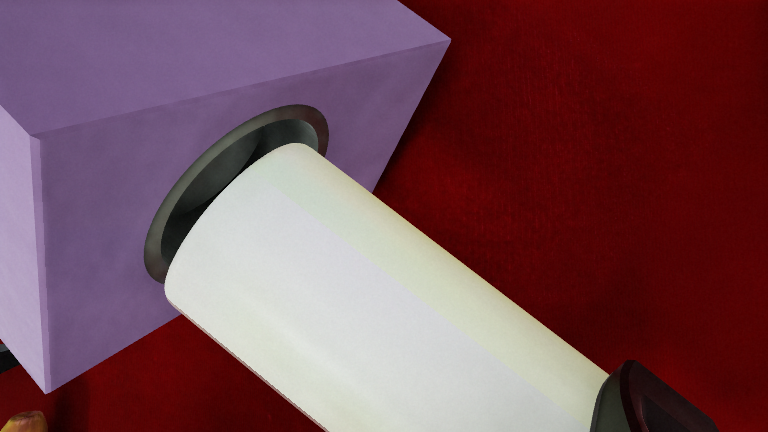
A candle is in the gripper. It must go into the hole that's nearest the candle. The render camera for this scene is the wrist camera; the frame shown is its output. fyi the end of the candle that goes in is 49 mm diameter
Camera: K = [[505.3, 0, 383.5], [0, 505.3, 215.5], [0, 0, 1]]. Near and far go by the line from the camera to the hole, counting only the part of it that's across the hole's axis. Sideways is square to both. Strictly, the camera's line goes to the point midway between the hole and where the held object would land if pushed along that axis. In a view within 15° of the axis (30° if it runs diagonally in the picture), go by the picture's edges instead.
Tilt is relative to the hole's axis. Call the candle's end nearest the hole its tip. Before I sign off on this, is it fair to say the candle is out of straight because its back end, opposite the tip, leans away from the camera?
Yes
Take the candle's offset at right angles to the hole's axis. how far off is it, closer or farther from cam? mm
closer, 8 mm
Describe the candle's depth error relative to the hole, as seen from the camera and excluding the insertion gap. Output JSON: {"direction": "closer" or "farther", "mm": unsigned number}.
{"direction": "closer", "mm": 8}
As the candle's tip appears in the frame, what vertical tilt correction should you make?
Tip tilted up
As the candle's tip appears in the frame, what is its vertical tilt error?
Tip tilted down
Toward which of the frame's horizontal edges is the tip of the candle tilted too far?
Toward the bottom edge
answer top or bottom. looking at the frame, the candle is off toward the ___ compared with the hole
bottom
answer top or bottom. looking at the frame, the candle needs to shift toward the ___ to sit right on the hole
top
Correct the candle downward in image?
No
